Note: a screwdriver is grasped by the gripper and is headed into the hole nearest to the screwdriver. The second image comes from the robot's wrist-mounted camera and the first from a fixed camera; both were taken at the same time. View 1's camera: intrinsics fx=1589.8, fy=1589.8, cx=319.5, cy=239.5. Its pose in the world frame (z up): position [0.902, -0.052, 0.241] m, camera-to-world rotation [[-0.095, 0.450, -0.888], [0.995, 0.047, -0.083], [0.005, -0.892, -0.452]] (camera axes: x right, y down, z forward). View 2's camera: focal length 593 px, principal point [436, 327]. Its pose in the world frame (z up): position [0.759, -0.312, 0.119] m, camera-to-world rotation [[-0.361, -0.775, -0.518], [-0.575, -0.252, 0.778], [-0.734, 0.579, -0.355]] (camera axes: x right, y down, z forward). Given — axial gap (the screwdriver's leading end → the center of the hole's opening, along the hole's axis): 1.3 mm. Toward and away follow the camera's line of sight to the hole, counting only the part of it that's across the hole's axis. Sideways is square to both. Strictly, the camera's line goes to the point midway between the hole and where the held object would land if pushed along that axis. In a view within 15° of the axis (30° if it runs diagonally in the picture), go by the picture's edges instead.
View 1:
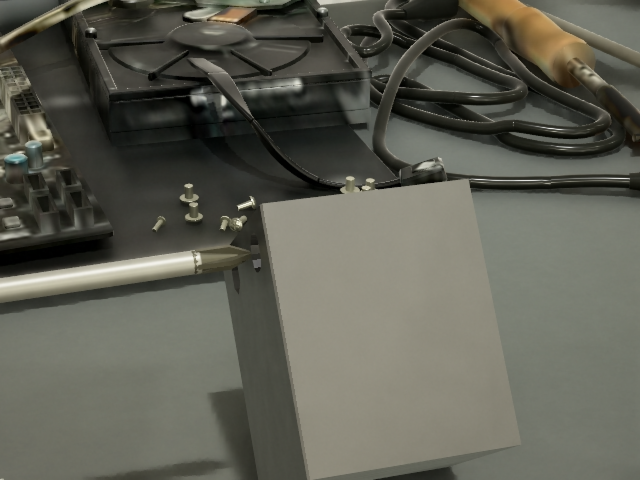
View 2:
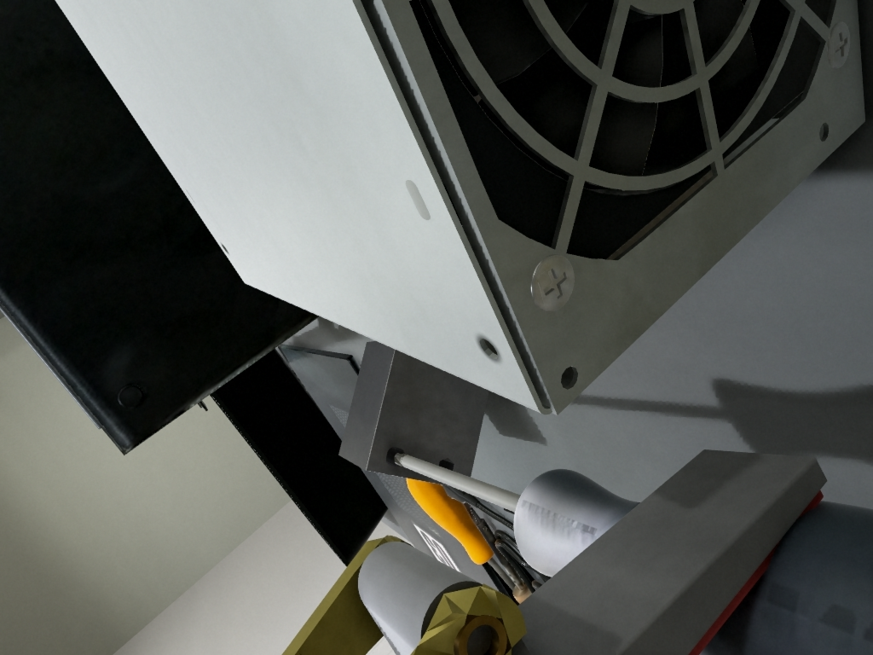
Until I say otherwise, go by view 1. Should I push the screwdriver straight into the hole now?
Yes. It's lined up and straight, so push it straight in.
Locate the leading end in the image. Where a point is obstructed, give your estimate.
[250, 254]
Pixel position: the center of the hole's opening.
[255, 252]
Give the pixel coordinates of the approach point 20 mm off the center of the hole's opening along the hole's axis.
[171, 263]
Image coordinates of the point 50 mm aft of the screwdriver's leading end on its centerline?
[36, 285]
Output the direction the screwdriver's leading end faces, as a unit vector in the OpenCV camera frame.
[0.96, -0.14, 0.24]
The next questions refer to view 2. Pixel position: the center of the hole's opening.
[395, 457]
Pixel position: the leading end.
[396, 457]
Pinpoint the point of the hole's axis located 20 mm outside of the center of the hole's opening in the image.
[410, 463]
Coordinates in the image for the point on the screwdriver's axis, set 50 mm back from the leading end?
[440, 474]
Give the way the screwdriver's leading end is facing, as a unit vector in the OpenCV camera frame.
[-0.42, 0.06, 0.91]
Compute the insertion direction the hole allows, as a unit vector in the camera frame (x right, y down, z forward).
[-0.40, 0.05, 0.92]
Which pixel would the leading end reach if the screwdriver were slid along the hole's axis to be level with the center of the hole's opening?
[395, 456]
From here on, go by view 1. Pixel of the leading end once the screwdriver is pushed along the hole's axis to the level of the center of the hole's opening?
[255, 253]
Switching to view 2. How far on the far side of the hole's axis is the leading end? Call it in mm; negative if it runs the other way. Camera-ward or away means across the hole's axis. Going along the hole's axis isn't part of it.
0
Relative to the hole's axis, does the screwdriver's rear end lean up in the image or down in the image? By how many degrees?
up, 1°
